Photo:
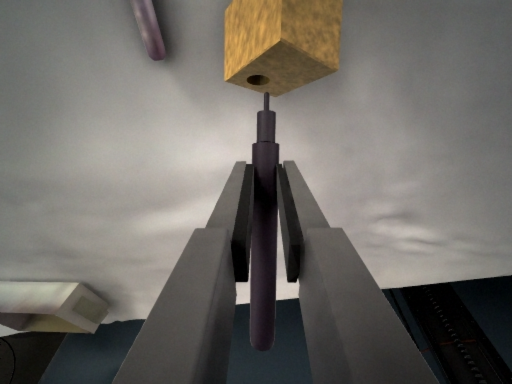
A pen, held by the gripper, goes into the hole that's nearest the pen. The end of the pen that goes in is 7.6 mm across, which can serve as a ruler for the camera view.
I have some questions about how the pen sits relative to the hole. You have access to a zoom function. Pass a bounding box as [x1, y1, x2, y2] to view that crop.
[200, 20, 340, 160]
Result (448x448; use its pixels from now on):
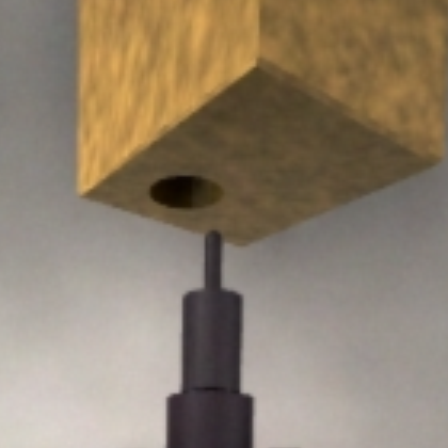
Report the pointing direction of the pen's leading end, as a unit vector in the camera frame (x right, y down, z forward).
[0.02, -1.00, -0.08]
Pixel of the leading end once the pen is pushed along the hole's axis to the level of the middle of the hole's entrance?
(215, 174)
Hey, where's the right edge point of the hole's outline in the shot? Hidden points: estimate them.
(223, 194)
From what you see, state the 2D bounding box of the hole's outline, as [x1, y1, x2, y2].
[149, 175, 222, 209]
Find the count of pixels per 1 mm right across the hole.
7.5
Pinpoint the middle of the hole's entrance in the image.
(186, 193)
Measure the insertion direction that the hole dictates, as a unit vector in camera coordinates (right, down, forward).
[0.02, -0.99, -0.11]
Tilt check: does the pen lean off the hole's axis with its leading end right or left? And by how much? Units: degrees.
0°
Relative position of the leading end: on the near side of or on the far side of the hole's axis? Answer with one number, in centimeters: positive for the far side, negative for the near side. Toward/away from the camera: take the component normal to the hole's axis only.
-0.5
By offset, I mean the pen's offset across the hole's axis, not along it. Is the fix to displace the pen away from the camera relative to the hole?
Yes
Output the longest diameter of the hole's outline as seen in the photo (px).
74 px
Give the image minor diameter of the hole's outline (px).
33 px
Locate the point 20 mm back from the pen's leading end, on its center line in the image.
(210, 393)
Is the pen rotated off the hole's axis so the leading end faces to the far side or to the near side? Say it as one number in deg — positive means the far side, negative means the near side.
2
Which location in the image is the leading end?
(213, 230)
